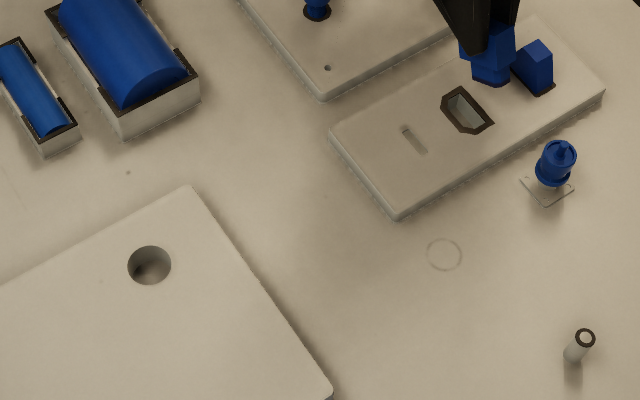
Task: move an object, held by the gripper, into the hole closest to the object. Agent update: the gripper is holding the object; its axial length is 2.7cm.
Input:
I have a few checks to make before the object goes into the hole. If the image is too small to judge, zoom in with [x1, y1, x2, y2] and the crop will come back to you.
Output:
[420, 30, 530, 140]
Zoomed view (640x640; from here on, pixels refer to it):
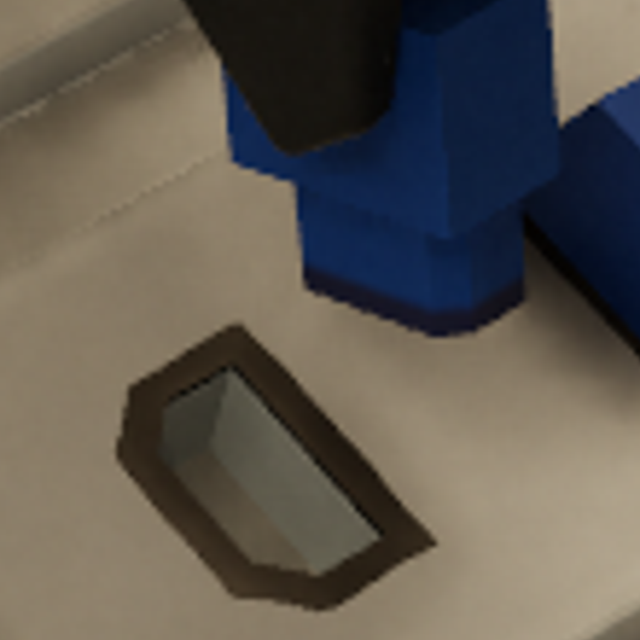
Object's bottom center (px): (404, 291)
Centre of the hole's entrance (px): (257, 478)
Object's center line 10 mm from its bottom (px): (395, 171)
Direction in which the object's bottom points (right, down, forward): [0.17, 0.80, 0.58]
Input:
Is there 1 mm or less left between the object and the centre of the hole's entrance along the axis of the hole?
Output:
No
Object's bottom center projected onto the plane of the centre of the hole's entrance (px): (373, 388)
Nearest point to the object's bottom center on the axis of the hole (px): (286, 381)
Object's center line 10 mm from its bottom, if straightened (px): (430, 210)
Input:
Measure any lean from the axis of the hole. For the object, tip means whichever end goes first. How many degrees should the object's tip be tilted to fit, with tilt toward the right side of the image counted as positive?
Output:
-19°
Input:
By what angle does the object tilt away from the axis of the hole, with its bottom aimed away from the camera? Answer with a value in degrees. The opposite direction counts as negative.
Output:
-21
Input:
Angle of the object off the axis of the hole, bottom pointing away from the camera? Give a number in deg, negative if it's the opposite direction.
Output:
-21
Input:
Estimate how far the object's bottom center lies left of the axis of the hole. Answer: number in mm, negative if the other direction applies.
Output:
-6.2
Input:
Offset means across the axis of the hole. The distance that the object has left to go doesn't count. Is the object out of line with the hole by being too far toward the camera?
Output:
No
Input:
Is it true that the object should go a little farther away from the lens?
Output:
No
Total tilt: 28°
